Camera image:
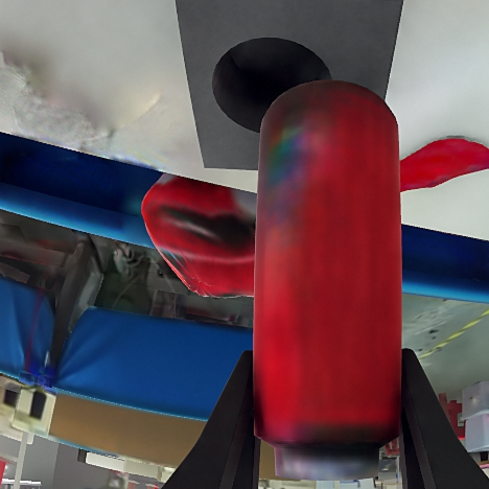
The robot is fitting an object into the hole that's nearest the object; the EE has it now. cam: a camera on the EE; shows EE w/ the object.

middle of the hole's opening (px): (272, 90)
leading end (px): (329, 126)
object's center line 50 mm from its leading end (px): (328, 259)
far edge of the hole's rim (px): (270, 134)
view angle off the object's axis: 49°
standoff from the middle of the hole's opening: 24.2 mm
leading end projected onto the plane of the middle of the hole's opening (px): (330, 84)
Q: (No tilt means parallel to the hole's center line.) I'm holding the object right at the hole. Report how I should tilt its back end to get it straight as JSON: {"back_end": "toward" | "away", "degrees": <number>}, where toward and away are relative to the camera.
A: {"back_end": "toward", "degrees": 7}
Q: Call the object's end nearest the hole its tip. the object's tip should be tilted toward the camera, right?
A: no
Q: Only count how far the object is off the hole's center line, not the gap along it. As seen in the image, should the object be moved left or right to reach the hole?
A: Left
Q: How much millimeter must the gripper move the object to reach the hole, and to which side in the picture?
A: 22.5 mm to the left
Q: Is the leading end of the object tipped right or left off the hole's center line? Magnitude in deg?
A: left, 1°
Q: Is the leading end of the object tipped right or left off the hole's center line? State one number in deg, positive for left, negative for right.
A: 1
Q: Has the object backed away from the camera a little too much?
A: No
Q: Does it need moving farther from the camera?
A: Yes.
